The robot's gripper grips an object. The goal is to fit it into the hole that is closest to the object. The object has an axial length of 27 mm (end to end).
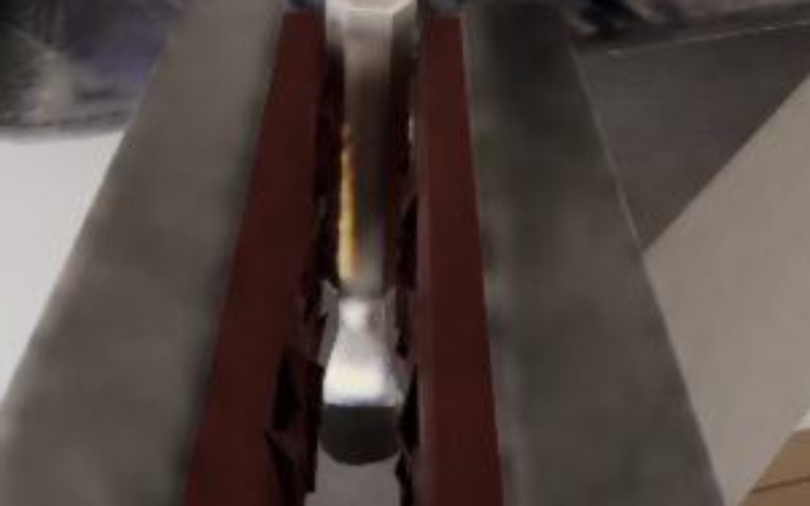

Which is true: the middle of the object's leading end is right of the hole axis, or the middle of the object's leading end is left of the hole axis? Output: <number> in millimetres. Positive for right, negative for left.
0.0

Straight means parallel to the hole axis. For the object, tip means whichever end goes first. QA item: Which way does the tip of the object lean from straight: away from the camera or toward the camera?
The tip leans 3° toward the camera.

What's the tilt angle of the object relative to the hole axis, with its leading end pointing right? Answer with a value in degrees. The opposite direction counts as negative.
-13

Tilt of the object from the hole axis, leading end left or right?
Left
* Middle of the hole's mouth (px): (366, 423)
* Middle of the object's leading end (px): (359, 401)
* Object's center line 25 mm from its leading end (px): (370, 34)
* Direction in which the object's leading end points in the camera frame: [-0.02, 0.88, 0.47]
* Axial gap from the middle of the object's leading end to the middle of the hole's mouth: 1.8 mm
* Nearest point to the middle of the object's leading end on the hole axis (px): (360, 403)
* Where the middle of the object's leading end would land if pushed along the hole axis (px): (365, 422)
